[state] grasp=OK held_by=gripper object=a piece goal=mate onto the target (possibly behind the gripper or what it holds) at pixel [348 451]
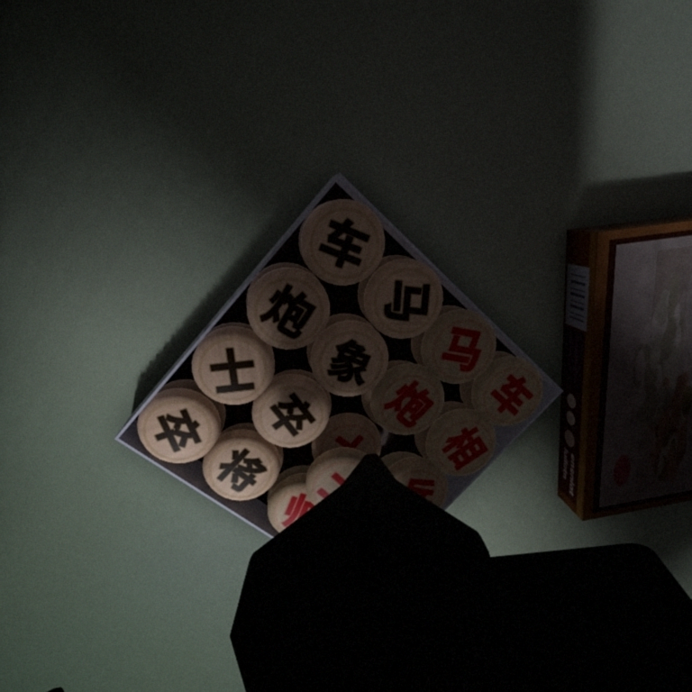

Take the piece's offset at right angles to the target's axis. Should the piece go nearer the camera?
Yes
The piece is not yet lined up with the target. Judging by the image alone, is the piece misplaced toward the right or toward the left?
Toward the left
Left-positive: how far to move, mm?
-4 mm
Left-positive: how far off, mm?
4 mm
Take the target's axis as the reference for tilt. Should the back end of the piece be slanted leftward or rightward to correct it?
It should be slanted rightward.
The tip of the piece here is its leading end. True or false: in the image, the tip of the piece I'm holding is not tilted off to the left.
True
